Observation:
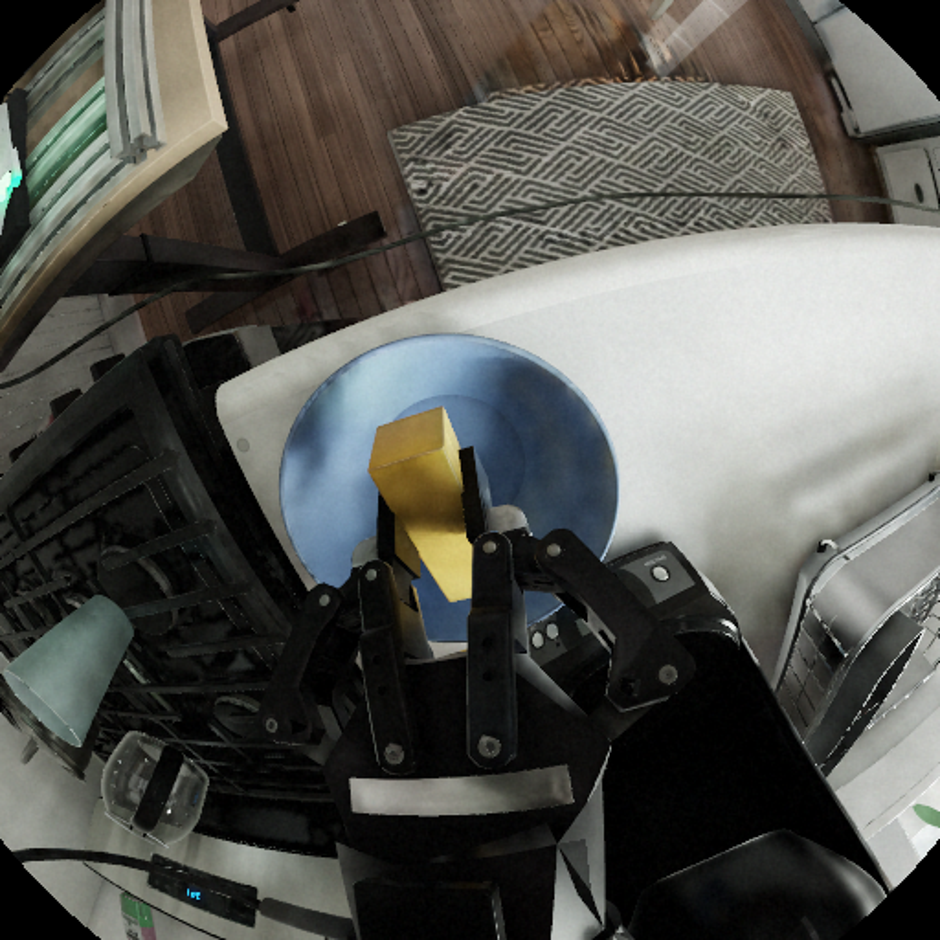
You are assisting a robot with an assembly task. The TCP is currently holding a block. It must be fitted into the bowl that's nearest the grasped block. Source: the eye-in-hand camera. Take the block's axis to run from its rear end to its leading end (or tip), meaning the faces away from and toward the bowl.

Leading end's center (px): [445, 493]
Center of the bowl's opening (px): [448, 518]
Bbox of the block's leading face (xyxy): [375, 404, 499, 557]
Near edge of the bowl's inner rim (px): [461, 339]
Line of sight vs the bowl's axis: 29 degrees
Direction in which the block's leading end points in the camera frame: [-0.07, -0.62, 0.78]
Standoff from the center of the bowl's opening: 12 mm
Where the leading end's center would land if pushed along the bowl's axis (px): [446, 481]
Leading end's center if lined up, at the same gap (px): [447, 531]

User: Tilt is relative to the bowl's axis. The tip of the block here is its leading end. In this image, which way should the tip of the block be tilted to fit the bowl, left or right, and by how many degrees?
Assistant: Right, 4 degrees

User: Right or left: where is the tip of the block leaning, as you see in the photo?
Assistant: left

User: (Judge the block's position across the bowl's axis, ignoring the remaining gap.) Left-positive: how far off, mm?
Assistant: 2 mm

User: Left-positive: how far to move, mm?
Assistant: -2 mm

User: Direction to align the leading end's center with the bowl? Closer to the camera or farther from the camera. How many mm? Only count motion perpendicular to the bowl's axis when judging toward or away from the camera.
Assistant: Farther, 19 mm

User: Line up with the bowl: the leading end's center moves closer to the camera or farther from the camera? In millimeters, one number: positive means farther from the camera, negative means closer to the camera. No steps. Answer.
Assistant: 19

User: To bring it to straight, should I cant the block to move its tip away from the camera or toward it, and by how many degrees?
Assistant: Tip away from the camera, 16°

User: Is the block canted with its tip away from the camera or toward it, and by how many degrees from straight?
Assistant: Tip toward the camera, 16°
